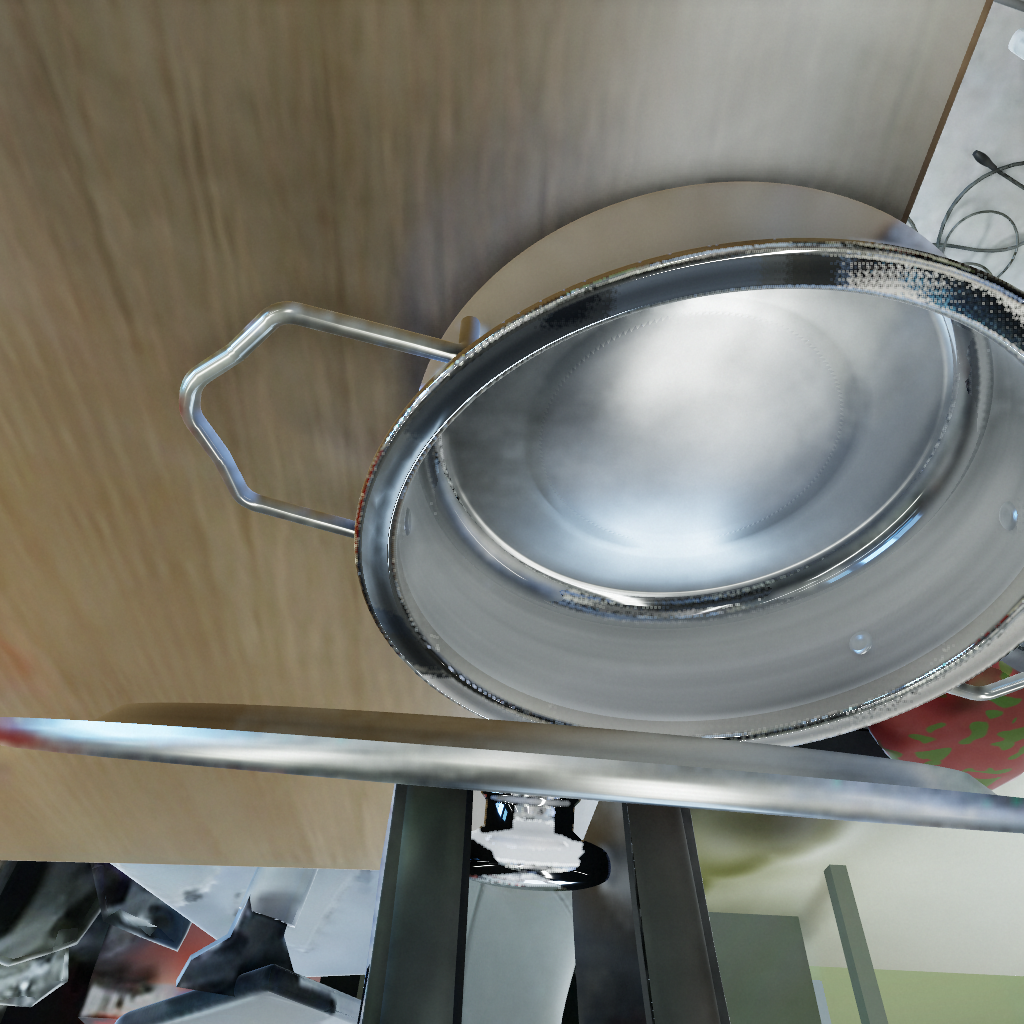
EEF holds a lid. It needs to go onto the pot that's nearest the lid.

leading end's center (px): (533, 747)
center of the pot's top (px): (717, 583)
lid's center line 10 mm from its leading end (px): (526, 849)
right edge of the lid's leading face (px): (966, 780)
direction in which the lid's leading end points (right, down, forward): [0.08, -0.95, 0.31]
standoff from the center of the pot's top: 29.8 mm
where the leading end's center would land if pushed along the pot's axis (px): (533, 540)
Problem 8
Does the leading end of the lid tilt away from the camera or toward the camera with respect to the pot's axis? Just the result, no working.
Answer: toward
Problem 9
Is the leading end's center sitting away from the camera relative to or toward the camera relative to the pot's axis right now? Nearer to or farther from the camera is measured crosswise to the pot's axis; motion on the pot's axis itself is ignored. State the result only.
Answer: toward
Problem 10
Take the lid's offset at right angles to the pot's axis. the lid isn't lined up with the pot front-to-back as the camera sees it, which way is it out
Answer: forward, toward the camera
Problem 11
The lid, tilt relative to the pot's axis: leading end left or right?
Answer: right
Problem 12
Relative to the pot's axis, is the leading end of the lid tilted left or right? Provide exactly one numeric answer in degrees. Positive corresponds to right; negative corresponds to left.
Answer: +8
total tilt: 27 deg
